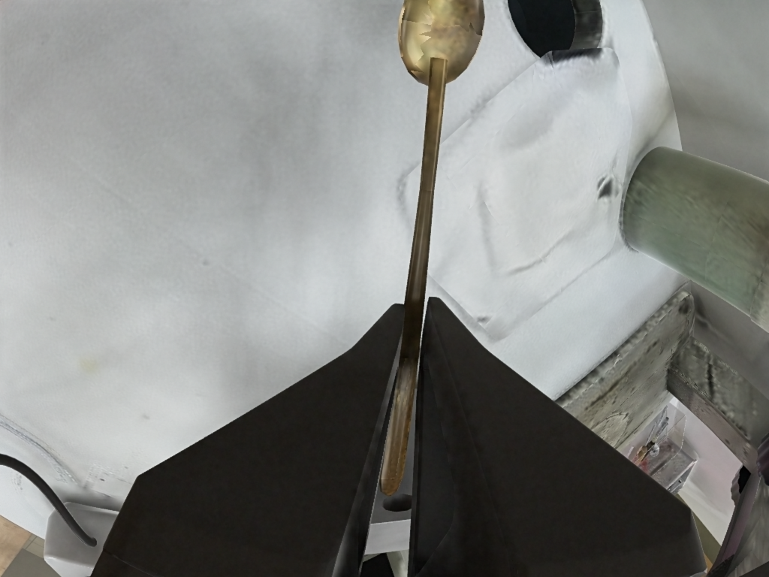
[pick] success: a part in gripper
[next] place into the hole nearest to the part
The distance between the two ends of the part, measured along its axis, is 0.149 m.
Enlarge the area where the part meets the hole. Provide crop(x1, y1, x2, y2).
crop(330, 420, 440, 530)
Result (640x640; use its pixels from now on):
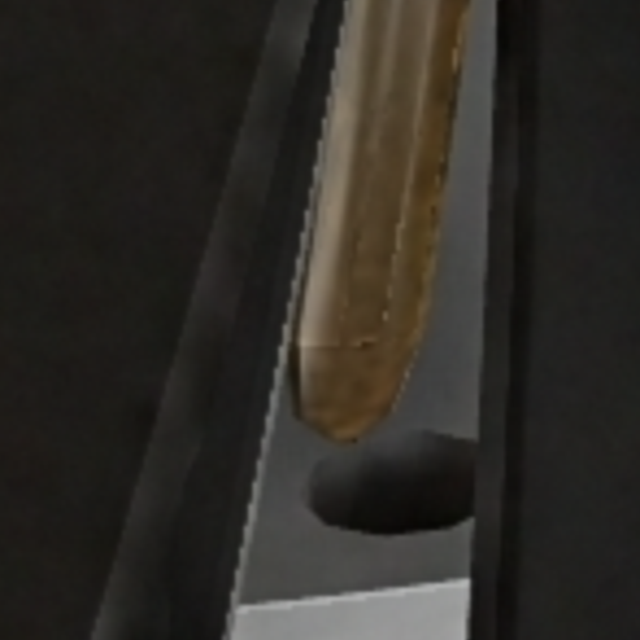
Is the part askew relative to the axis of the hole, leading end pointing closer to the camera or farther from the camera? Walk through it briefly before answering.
Leading end at (341, 433)
30 mm back along its center line: (393, 77)
If it were straight, that would be at (393, 135)
The difference has a component of 60.7 px farther from the camera
At about 15.38 px/mm, that's 60.7 / 15.38 = 3.9 mm
Its back end leans asin(3.9 / 30) = 7° that way, so its leading end points closer to the camera
Answer: closer
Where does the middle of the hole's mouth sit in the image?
(406, 482)
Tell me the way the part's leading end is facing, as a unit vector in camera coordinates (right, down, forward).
[-0.08, 0.93, 0.35]
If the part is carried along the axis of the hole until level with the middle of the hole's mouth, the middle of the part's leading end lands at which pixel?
(333, 473)
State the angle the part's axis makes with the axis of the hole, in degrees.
8
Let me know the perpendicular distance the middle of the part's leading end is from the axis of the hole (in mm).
4.4
